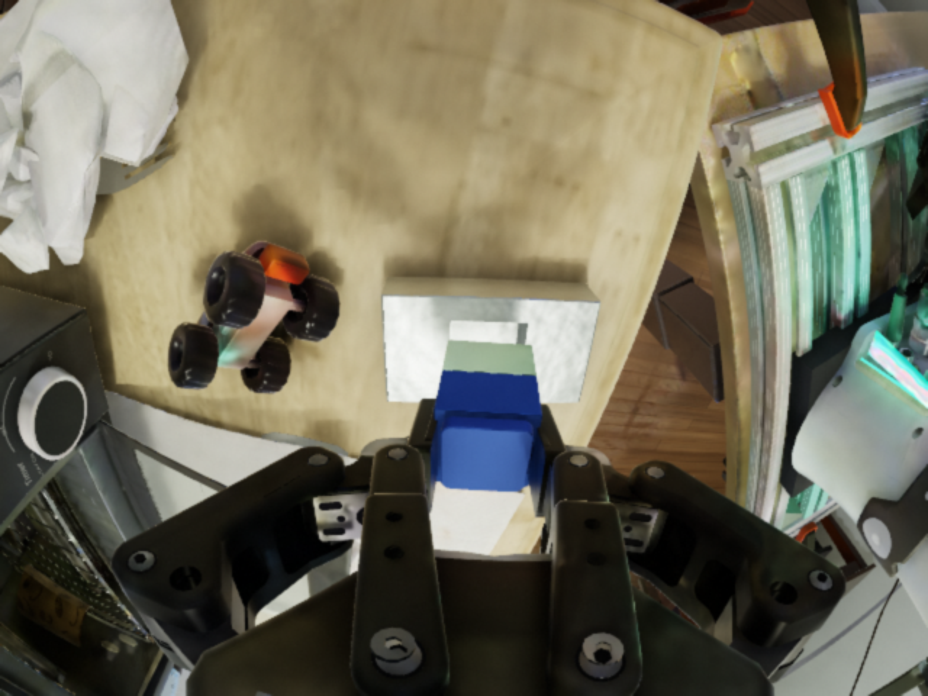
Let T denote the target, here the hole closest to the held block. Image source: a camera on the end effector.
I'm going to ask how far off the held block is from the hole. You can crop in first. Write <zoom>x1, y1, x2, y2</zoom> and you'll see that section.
<zoom>390, 270, 610, 490</zoom>
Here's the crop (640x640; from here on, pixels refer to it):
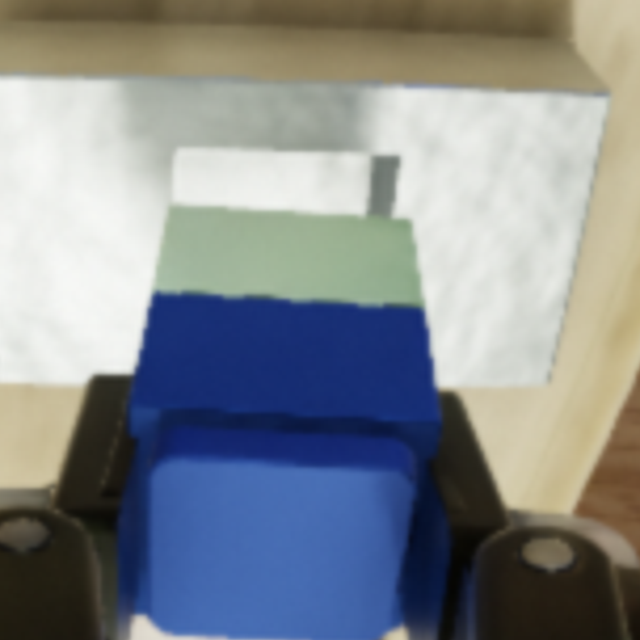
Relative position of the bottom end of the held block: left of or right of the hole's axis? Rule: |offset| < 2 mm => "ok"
ok
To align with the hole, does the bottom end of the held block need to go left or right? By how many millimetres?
Right, 1.3 mm
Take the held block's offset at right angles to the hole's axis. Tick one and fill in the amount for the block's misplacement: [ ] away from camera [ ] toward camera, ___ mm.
Toward camera, 3.3 mm
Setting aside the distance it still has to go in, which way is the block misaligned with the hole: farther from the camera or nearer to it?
Nearer
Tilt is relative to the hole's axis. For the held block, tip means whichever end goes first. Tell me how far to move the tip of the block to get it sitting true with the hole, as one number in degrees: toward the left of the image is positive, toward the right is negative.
6°
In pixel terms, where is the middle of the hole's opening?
(281, 250)
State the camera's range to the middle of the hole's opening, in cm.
18.1 cm
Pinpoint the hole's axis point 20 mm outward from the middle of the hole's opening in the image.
(295, 324)
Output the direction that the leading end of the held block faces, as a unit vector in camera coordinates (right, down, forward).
[0.05, -0.50, 0.87]
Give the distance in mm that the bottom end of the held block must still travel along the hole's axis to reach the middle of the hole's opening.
21.6 mm
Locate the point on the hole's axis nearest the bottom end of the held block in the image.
(296, 330)
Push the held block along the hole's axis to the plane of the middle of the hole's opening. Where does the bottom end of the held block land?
(269, 233)
